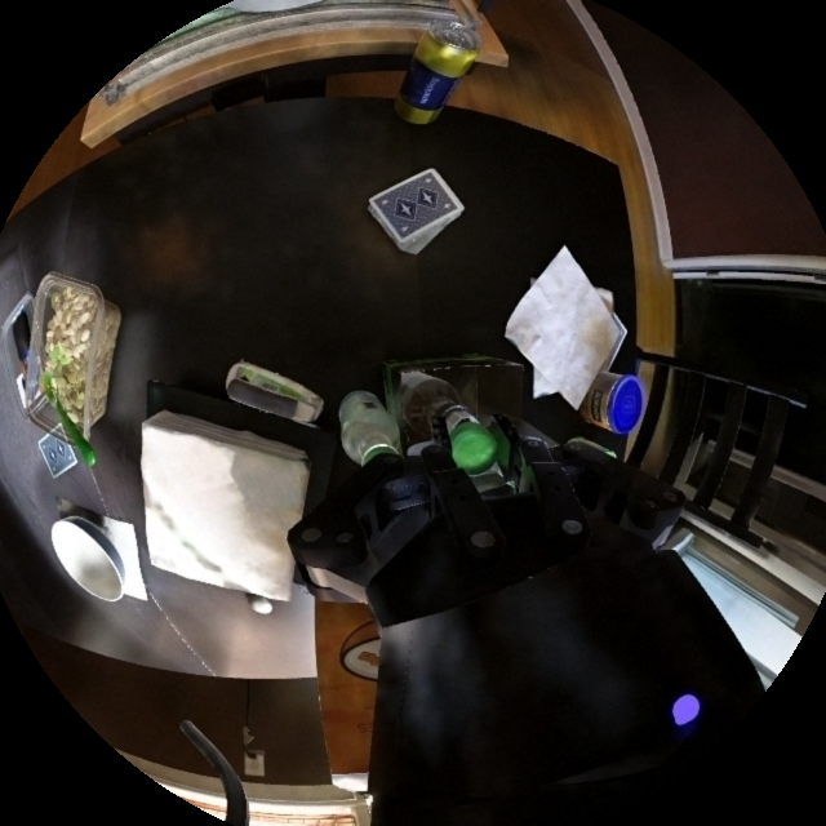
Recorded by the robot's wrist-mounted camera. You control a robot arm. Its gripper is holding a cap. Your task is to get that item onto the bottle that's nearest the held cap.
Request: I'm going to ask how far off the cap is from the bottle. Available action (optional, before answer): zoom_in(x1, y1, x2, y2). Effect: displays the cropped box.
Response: zoom_in(380, 360, 510, 490)
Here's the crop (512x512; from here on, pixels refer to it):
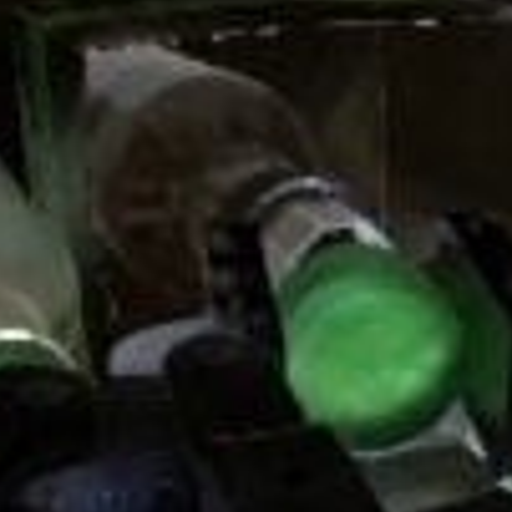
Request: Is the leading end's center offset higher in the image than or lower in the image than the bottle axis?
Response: higher
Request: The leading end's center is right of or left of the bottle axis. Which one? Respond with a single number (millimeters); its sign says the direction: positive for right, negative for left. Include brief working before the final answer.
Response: Leading end at (352, 330), bottle at (341, 278)
Gap along the axis ≈ 26.6 mm
Pushed straight on, it lands at (283, 275)
Its miss has a component of 58.2 px left
Scale that way ≈ 5.7 px/mm
Offset = 58.2 / 5.7 = 10.2 mm
So: -10.2
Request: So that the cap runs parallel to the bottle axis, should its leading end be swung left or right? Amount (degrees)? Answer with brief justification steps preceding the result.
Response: Leading end at (352, 330)
10 mm back along its center line: (365, 354)
If it were straight, that would be at (383, 355)
The difference has a component of 17.6 px left
At about 6.77 px/mm, that's 17.6 / 6.77 = 2.6 mm
Its back end leans asin(2.6 / 10) = 15° that way, so its leading end points right
So: 15° left
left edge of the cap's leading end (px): (262, 332)
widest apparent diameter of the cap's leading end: 182 px
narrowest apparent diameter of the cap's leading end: 168 px
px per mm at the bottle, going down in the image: 5.8
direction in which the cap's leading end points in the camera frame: [0.01, -0.22, 0.97]
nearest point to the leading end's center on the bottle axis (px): (416, 332)
